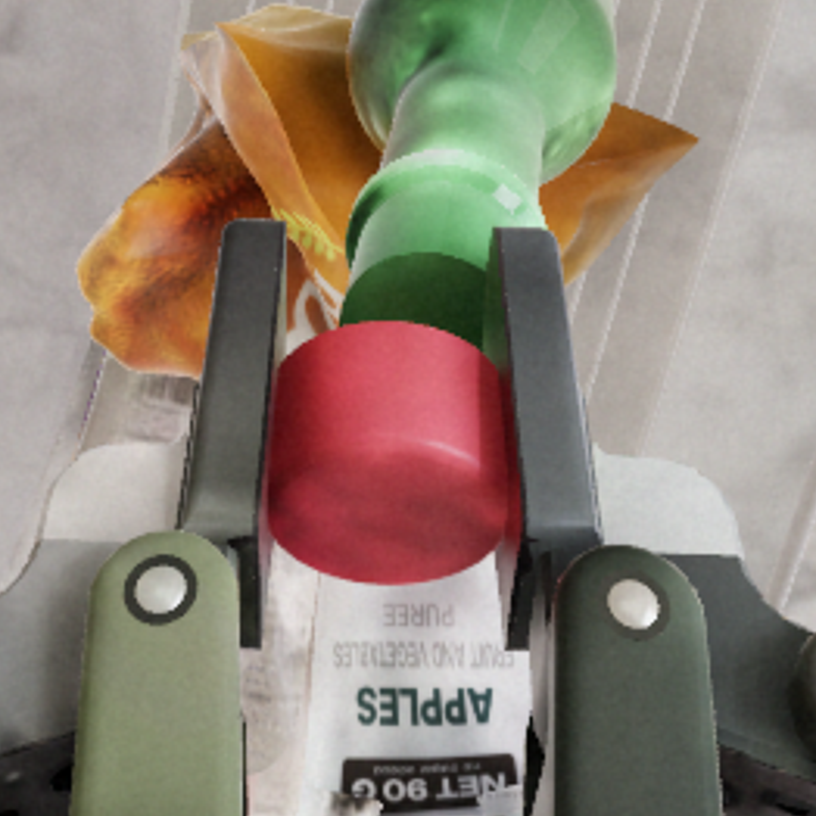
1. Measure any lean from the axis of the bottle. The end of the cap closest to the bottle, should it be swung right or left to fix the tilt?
It should be swung right.
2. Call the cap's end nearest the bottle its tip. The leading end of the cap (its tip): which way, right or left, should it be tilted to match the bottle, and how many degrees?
Right, 9°
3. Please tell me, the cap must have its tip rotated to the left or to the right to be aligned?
To the right.
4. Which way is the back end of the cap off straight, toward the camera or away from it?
Away from the camera, by 17°.
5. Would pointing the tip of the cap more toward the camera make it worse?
Yes
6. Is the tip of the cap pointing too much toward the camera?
Yes
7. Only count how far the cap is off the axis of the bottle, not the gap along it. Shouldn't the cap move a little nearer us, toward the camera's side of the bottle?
No
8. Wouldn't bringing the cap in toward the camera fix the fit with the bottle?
No
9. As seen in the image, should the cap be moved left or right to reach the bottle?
Right
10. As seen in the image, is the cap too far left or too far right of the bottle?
Too far left
